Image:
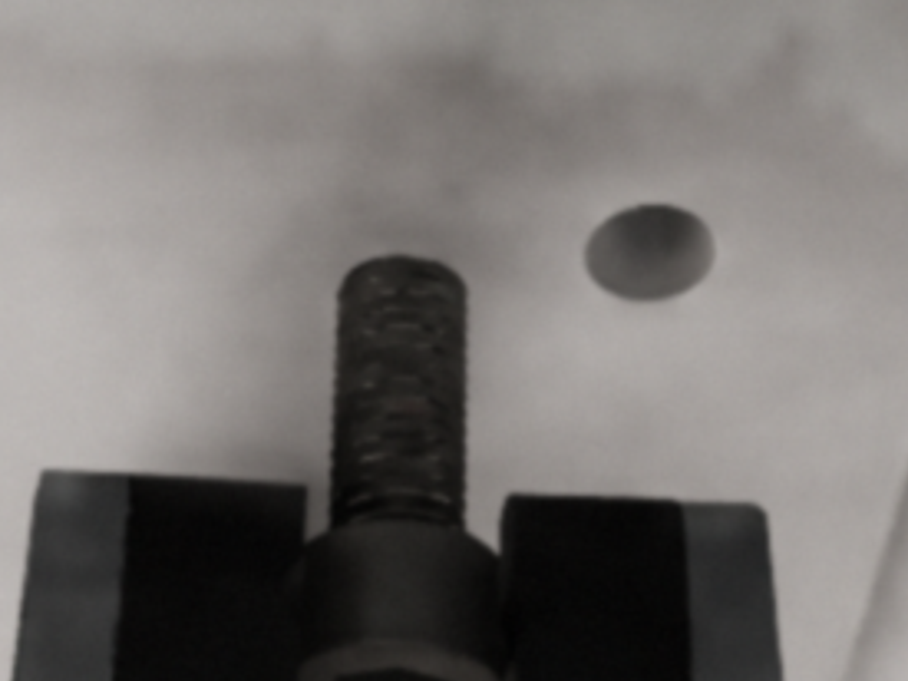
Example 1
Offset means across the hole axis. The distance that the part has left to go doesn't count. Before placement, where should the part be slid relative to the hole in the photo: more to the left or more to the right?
It should be slid more to the right.
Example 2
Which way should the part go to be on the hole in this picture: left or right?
right
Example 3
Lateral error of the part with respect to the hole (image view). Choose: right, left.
Left
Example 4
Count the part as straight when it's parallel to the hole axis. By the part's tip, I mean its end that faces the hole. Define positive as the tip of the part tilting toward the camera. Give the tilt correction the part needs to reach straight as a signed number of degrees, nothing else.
-10
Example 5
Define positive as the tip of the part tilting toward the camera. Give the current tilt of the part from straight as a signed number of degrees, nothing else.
10
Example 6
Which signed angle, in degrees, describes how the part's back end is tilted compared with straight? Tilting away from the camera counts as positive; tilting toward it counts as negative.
+10°
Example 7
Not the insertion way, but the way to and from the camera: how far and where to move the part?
8 mm farther from the camera
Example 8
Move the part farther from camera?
Yes
